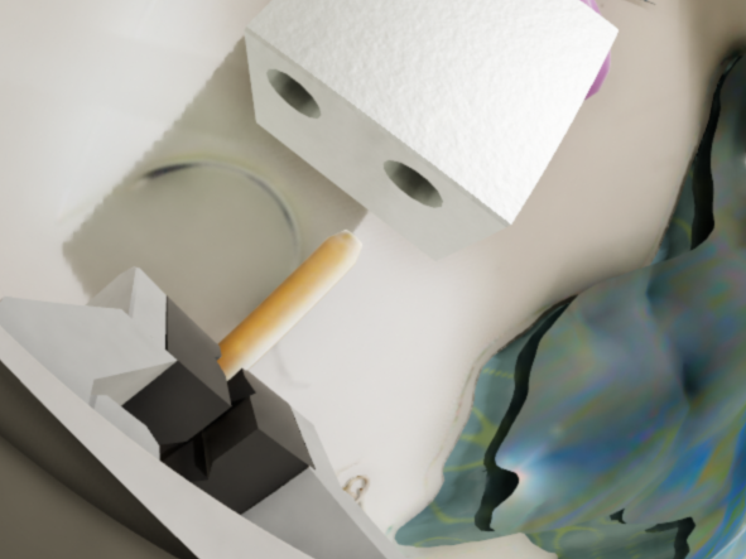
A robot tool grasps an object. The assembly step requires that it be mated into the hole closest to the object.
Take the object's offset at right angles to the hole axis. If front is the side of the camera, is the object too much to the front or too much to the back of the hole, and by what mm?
Too much to the back, 1.9 mm.

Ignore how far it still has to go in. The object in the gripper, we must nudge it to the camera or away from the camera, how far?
To the camera, 1.9 mm.

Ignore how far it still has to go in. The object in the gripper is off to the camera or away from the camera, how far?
Away from the camera, 1.9 mm.

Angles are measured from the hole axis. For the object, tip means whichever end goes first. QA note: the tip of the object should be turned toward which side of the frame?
Left

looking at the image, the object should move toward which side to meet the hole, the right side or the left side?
the right side

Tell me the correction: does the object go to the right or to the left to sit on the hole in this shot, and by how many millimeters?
To the right, 1.9 millimeters
